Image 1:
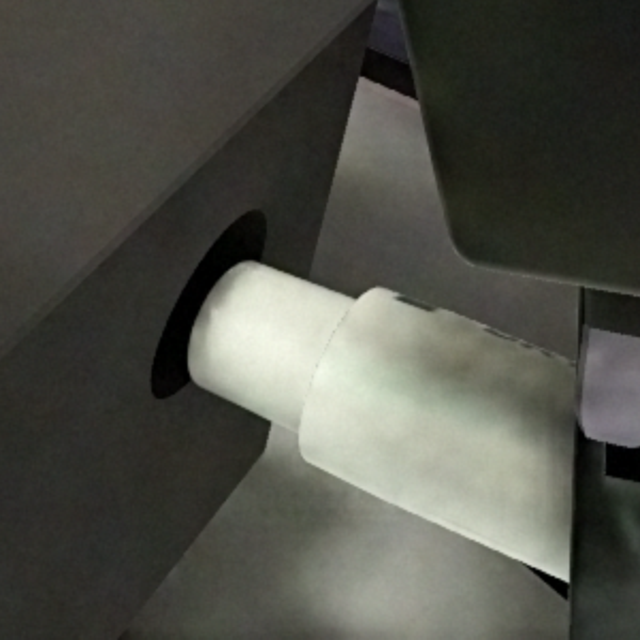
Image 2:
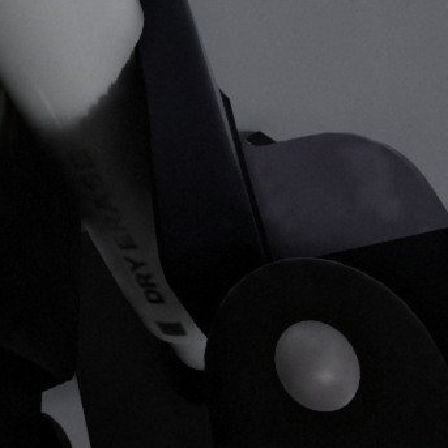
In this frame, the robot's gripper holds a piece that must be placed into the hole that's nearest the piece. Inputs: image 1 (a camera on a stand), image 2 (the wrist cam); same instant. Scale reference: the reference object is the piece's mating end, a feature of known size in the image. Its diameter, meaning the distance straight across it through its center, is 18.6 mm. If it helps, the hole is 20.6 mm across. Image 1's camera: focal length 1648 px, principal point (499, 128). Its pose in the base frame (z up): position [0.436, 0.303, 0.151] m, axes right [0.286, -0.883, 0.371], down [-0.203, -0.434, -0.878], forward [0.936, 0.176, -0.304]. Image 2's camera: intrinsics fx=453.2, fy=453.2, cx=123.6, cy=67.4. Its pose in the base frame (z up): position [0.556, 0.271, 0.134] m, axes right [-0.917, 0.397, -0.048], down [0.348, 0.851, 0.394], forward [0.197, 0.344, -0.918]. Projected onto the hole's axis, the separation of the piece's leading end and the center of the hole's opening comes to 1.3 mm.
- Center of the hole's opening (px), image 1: (210, 304)
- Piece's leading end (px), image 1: (220, 320)
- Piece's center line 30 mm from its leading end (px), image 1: (496, 437)
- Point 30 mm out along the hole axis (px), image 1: (481, 448)
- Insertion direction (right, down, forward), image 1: [-0.88, -0.43, 0.18]
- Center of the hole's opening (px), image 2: (212, 345)
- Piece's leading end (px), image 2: (206, 334)
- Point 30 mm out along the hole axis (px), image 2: (151, 225)
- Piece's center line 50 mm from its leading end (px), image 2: (112, 132)
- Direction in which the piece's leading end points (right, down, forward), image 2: [0.34, 0.81, 0.47]
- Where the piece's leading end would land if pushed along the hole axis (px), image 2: (208, 338)
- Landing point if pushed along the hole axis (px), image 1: (208, 314)

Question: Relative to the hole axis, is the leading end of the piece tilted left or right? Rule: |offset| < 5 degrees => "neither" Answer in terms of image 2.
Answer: neither

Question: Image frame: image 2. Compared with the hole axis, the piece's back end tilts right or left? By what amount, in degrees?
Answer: Right, 1 degree

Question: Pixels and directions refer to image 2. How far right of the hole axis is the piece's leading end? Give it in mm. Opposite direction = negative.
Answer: -0.1

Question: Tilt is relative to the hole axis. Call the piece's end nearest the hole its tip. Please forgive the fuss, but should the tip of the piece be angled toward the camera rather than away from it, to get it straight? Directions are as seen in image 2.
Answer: Yes

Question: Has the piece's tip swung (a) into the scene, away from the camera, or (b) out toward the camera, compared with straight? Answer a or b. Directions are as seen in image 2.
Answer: a

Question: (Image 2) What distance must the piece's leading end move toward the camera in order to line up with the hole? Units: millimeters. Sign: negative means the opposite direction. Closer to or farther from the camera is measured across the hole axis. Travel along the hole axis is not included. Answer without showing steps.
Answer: +1.5

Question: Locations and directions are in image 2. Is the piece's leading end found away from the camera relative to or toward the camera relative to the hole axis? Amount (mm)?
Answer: Away, 1.5 mm
